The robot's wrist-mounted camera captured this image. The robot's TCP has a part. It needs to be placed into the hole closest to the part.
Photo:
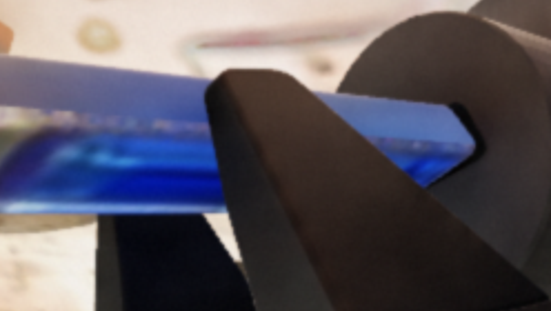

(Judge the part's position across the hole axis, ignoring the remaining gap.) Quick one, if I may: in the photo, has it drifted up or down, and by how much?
Down, 0.6 mm
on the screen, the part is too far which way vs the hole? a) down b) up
a
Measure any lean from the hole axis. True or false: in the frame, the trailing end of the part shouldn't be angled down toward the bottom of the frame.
True
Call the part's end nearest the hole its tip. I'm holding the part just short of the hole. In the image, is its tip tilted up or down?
Up
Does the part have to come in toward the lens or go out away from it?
out
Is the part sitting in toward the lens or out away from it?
in
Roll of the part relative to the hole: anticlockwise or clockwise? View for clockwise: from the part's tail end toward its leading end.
anticlockwise
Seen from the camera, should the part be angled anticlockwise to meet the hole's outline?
No
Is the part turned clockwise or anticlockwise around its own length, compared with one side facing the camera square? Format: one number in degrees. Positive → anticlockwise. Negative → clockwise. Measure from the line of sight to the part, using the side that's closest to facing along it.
+32.1
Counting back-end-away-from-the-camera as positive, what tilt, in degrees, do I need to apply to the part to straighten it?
1.6 degrees
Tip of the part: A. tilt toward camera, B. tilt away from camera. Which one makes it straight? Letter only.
A
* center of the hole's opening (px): [419, 157]
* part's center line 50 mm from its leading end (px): [125, 145]
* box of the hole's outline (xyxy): [361, 103, 486, 208]
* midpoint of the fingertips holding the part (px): [188, 135]
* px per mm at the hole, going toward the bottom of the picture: 6.7
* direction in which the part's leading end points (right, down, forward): [0.82, 0.12, 0.56]
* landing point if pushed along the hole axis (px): [428, 163]
